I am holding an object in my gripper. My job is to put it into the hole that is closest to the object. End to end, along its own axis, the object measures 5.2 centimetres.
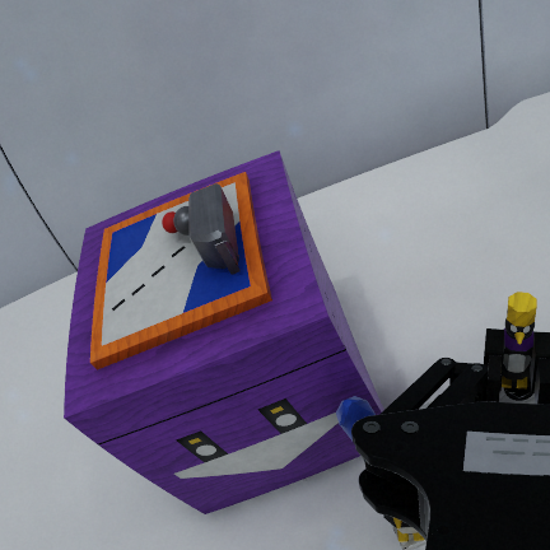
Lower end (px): (511, 388)
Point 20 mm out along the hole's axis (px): (518, 364)
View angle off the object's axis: 37 degrees
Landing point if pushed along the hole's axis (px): (512, 398)
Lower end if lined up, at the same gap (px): (519, 377)
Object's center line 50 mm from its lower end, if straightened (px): (505, 321)
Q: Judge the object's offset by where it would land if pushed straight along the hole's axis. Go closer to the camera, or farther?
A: Farther.
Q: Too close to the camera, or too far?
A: Too close.
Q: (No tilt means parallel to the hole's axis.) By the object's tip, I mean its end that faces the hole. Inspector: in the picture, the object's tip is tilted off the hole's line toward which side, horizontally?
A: Left
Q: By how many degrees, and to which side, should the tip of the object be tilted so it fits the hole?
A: 7° to the right
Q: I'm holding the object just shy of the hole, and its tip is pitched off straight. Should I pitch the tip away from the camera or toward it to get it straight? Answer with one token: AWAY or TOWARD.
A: AWAY
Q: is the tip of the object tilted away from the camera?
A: no
